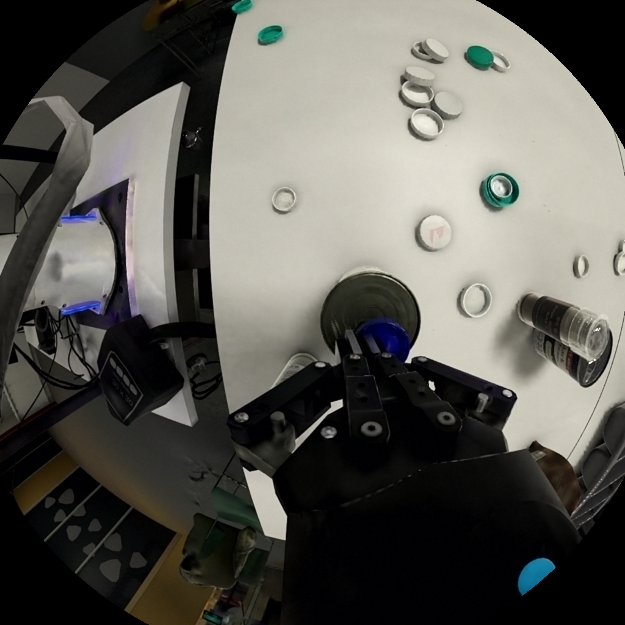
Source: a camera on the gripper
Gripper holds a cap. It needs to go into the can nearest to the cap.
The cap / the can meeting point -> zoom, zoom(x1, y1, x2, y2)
zoom(270, 250, 480, 460)
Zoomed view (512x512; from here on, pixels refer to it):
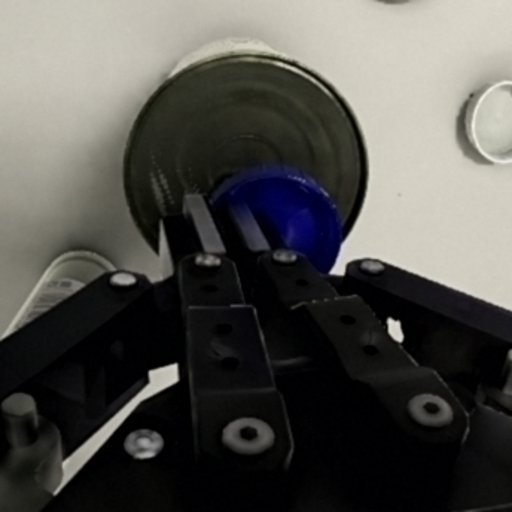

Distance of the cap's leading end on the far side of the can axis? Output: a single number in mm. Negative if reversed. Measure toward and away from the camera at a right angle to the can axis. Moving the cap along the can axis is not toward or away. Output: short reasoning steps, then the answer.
Leading end at (268,225), can at (246,178)
Gap along the axis ≈ 6.2 mm
Pushed straight in, it lands at (267,218)
Its miss has a component of 43.0 px to the far side
Scale that way ≈ 3.16 px/mm
Offset = 43.0 / 3.16 = 13.6 mm
Answer: 13.6

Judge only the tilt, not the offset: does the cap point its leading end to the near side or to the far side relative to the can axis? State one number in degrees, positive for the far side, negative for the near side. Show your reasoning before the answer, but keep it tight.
If it were straight, the cap would be seen about 21° from end-on
It's seen about 24° from end-on
Its rear end leans 24 - 21 = 3° to the far side, so its leading end points to the near side
Answer: -3
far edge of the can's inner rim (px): (265,286)
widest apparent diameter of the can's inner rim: 240 px
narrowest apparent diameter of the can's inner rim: 231 px
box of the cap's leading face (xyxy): [203, 162, 333, 282]
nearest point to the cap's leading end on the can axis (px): (247,184)
